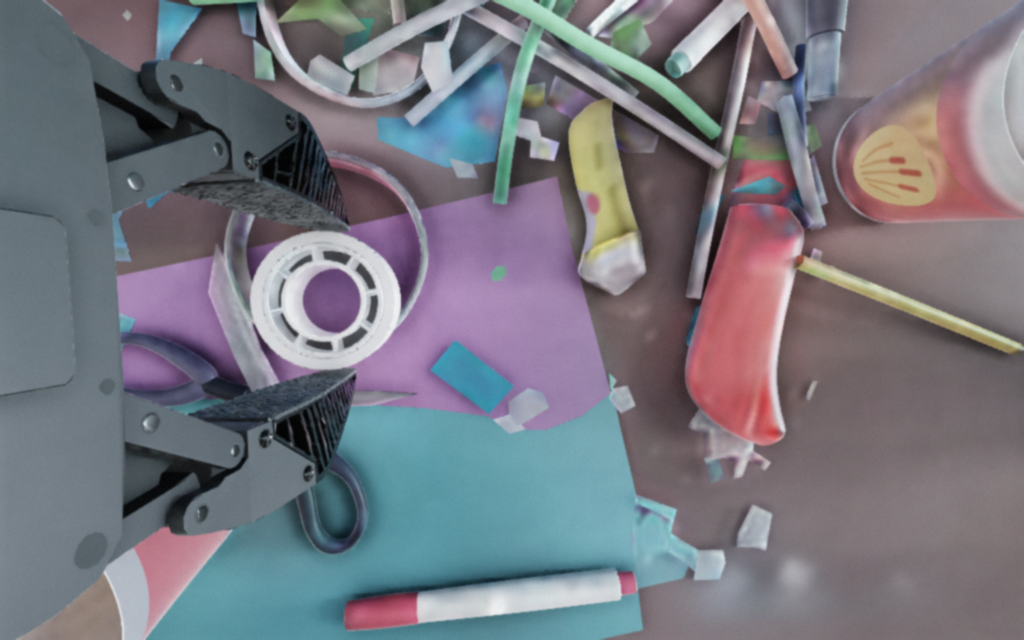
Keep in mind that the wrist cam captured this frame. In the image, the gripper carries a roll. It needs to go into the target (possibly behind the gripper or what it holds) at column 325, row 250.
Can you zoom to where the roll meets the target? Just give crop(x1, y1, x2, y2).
crop(150, 20, 620, 490)
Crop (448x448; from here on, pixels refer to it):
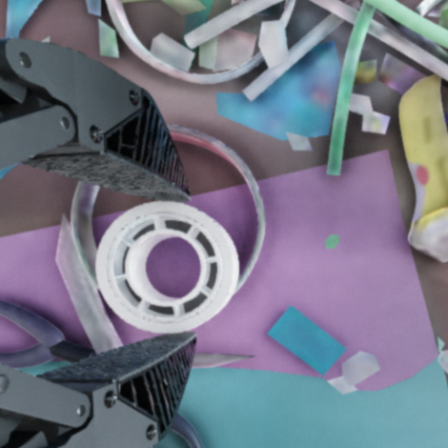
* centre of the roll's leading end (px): [177, 267]
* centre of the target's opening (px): [167, 220]
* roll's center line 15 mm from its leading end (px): [169, 267]
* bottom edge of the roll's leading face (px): [169, 327]
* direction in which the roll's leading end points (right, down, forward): [-0.13, -0.04, 0.99]
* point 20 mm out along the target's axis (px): [149, 215]
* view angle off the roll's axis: 12 deg
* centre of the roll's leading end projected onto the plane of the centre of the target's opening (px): [184, 267]
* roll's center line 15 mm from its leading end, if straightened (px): [165, 267]
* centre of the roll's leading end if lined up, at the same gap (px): [159, 218]
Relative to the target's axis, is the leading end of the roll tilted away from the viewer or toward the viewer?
away
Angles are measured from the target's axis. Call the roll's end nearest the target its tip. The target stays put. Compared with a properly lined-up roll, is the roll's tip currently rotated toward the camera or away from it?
The tip is rotated 5° away from the camera.
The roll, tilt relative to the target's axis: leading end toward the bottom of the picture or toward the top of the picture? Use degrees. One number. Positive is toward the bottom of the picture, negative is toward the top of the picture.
1
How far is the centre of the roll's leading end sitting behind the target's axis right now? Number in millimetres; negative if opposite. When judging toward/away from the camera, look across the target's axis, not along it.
-10.3
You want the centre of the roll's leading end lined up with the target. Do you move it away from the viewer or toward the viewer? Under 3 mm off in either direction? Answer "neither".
away
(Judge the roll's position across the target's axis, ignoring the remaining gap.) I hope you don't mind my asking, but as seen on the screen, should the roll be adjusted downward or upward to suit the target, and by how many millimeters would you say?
Upward, 20.0 mm
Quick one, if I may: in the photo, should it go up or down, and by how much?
Up, 20.0 mm
